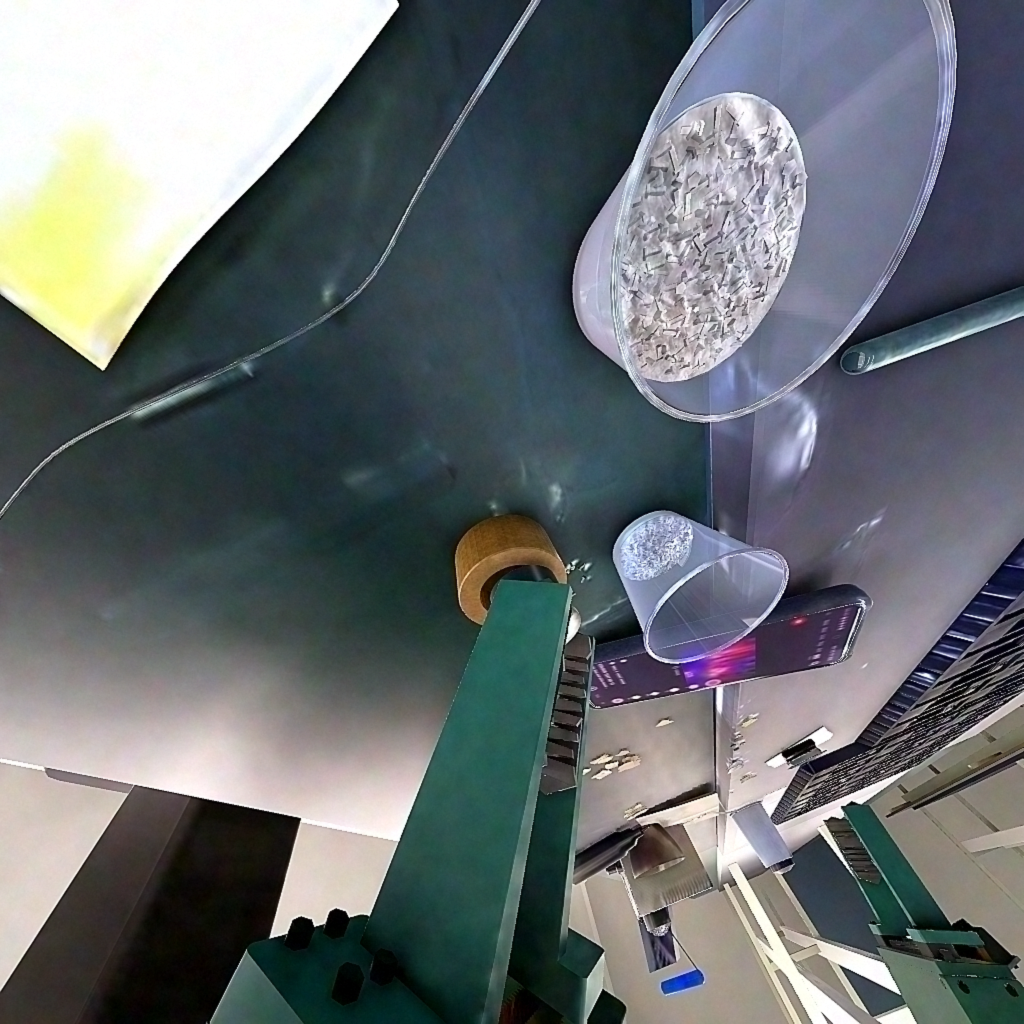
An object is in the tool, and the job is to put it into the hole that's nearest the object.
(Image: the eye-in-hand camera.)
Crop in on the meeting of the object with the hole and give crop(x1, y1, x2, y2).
crop(440, 510, 600, 670)
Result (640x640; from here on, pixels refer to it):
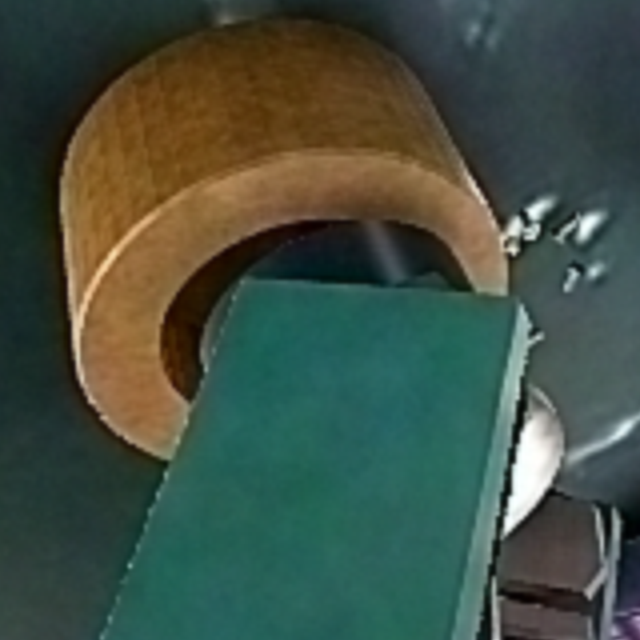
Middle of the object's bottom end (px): (332, 314)
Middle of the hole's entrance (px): (299, 327)
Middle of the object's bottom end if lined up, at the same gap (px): (304, 343)
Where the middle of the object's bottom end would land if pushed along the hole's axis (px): (326, 298)
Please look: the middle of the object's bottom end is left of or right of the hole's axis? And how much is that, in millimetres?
Right, 4 mm
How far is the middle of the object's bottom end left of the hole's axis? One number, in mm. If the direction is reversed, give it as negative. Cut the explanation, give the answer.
-4
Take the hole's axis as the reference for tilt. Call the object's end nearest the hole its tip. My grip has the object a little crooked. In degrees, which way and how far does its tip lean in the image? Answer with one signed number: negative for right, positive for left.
3°
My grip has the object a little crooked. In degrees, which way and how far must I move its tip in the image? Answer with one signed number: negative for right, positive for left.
-3°
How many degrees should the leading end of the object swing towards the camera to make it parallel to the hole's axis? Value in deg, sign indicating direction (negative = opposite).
-5
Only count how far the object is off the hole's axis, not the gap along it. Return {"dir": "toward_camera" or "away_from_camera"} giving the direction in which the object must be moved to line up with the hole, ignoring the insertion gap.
{"dir": "away_from_camera"}
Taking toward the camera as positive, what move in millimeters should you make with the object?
-3 mm
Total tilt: 6°
